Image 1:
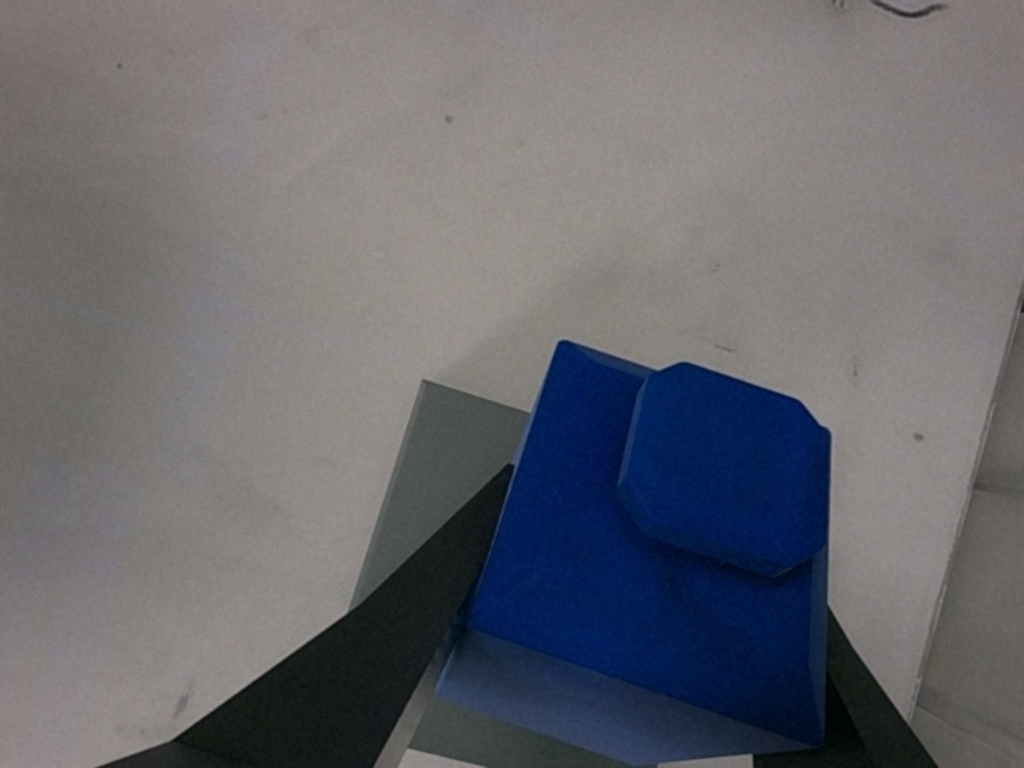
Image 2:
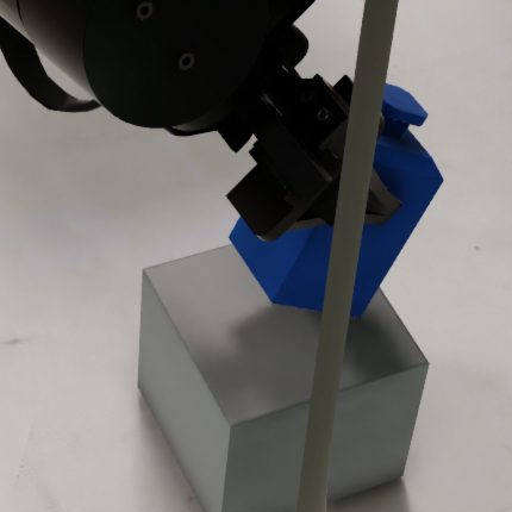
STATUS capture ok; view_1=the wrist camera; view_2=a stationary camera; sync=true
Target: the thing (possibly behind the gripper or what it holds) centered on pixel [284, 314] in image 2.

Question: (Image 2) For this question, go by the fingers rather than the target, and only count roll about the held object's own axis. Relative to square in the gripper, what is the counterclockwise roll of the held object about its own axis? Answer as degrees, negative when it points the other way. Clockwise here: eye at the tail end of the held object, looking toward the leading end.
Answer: -1.5
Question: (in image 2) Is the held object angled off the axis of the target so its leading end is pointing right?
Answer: no
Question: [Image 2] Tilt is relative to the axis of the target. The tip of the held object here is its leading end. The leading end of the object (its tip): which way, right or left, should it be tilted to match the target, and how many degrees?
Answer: Right, 20.3°
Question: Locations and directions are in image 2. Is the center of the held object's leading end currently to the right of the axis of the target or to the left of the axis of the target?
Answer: right
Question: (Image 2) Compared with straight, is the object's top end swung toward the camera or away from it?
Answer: The top end is swung away from the camera.
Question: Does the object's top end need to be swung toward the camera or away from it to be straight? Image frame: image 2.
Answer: The top end needs to be swung toward the camera.
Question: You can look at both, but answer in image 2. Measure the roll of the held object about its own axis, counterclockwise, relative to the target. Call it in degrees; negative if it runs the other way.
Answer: -3.7
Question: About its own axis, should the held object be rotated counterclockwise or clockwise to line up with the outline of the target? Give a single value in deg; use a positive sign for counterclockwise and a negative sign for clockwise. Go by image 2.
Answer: 3.7
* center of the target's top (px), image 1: x=536, y=596
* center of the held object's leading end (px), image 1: x=562, y=622
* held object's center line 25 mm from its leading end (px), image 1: x=590, y=594
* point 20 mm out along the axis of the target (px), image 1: x=552, y=621
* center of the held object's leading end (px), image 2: x=294, y=278
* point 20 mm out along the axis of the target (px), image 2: x=289, y=282
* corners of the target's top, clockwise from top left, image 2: x=141, y=267, x=333, y=213, x=430, y=362, x=230, y=427
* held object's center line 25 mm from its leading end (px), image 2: x=322, y=229
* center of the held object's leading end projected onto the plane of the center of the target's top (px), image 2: x=288, y=315
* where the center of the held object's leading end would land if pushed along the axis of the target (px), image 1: x=542, y=592
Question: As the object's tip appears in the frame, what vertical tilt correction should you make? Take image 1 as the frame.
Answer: Tip tilted up
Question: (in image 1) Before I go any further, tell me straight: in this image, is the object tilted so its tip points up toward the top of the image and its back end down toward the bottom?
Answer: No
